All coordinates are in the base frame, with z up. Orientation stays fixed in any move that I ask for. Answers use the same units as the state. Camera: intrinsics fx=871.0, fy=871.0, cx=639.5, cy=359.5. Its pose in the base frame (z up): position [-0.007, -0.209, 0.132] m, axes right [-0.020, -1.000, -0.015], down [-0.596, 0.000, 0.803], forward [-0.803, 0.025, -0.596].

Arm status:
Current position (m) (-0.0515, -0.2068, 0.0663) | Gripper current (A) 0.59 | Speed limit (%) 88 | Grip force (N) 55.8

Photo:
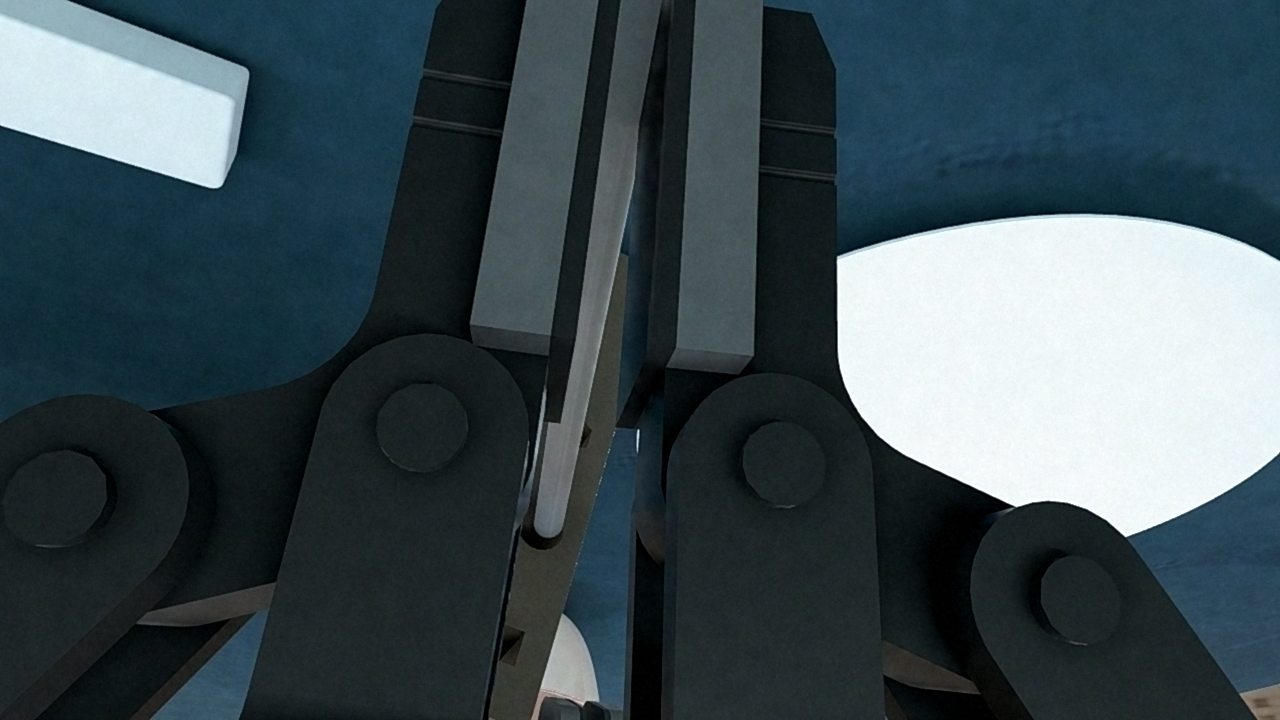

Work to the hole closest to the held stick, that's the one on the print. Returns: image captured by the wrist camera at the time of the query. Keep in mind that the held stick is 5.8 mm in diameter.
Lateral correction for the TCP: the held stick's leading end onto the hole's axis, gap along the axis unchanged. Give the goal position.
(-0.0512, -0.2060, 0.0660)
